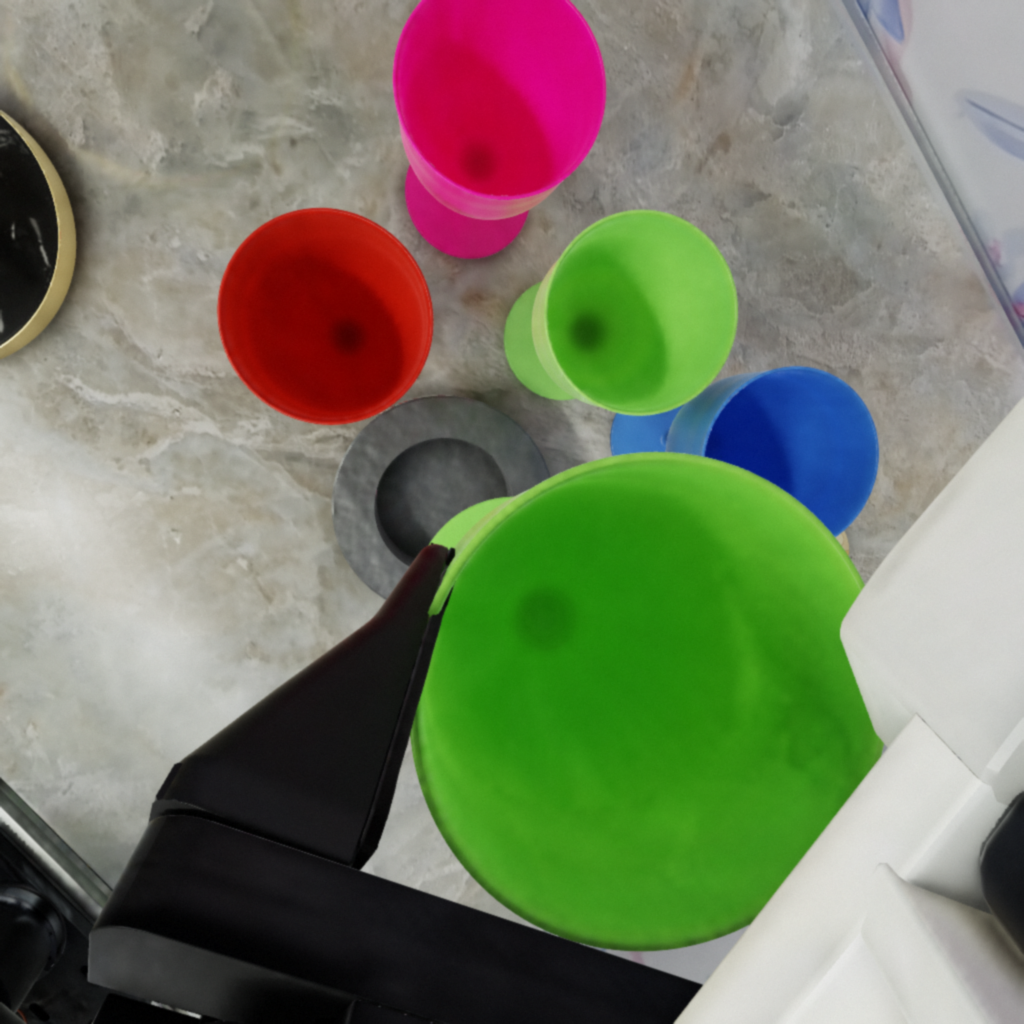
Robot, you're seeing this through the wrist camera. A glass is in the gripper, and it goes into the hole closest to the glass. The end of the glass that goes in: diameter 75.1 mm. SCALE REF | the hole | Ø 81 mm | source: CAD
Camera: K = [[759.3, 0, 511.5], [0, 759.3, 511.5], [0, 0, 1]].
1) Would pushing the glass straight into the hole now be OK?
Not yet. Tilt the glass's tail end 9° down in the image, pivoting on its leading end. Move the glass 18.4 mm left and 9.3 mm up in the image. Then guide it straight in.
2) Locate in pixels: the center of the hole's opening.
[445, 507]
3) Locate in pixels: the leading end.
[513, 595]
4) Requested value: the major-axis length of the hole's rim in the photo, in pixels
140 px
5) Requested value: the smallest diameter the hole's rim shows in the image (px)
137 px
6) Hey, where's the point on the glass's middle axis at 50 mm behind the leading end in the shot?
[536, 611]
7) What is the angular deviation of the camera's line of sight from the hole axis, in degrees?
9°
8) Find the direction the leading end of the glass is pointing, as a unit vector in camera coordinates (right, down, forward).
[-0.14, 0.00, 0.99]
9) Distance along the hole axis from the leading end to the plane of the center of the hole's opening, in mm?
Unclear when looking along the axis: roughly 147 to 192 mm. A look from the side would settle it.
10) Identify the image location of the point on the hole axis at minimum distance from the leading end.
[465, 573]
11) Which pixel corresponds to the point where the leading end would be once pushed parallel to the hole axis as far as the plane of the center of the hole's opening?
[476, 522]
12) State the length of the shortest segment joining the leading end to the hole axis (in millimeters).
20.6 mm
